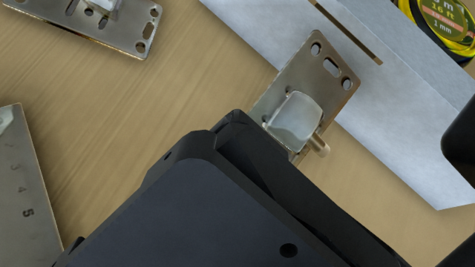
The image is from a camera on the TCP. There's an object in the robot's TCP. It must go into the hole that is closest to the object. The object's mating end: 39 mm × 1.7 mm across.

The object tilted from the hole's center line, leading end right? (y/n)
Yes
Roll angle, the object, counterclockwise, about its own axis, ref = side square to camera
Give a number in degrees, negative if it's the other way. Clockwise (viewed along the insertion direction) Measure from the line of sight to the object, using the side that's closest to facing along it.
-32.7
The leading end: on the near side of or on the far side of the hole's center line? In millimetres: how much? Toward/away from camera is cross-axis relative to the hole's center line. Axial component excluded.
Near side, 2 mm
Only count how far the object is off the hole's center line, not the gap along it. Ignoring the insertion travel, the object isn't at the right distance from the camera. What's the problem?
It's too close to the camera.
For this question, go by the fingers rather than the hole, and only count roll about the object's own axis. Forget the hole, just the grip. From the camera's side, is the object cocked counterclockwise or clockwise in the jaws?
clockwise
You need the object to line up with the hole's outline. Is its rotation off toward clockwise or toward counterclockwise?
It's off toward clockwise.
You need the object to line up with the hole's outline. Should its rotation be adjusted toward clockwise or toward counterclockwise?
It should be adjusted toward counterclockwise.
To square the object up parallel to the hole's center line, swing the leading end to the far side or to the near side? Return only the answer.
Far side
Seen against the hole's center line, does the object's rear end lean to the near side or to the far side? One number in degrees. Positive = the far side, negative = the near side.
26.3
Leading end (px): (340, 54)
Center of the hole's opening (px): (345, 31)
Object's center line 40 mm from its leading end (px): (287, 121)
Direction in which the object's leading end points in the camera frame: [0.62, -0.79, 0.05]
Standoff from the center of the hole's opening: 18 mm
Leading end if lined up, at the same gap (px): (330, 52)
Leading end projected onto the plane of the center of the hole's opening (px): (354, 33)
